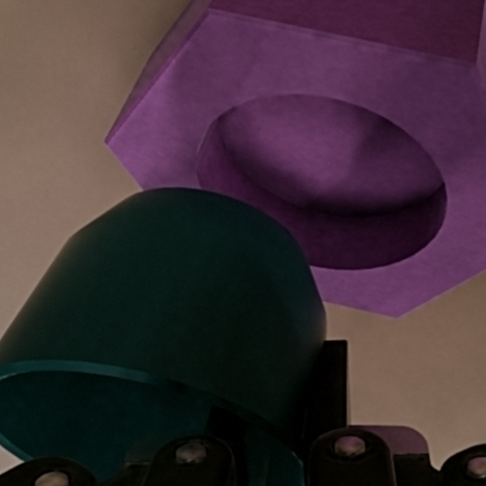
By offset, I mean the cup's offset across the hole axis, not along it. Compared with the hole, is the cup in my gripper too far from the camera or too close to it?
It's too far from the camera.
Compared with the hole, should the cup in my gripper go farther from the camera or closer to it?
It should go closer to the camera.
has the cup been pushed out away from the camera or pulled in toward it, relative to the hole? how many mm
pushed out away from the camera, 5 mm
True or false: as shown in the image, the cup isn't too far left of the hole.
False
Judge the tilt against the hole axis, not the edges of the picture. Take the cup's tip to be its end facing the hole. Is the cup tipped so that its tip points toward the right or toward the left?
Its tip points toward the left.
